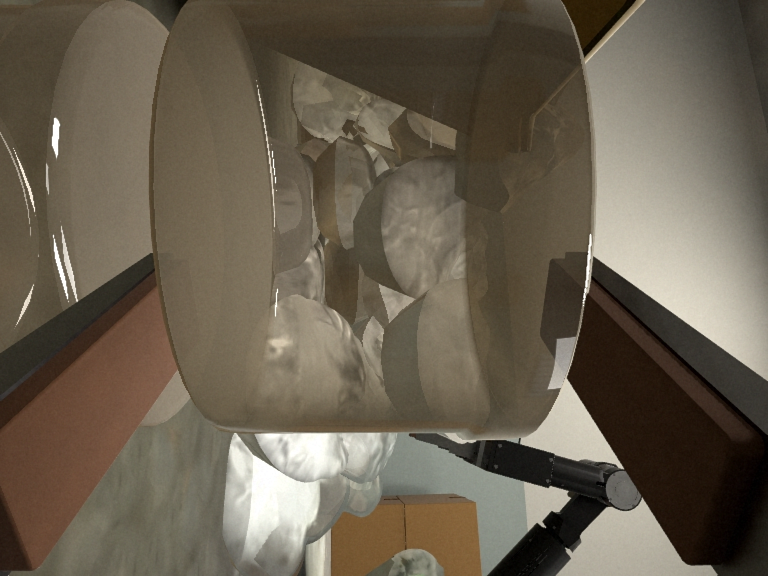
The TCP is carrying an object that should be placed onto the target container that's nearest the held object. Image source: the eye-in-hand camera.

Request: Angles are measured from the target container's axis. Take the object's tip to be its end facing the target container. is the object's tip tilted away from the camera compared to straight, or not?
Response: yes

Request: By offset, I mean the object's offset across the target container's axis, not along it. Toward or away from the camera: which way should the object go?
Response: Away from the camera
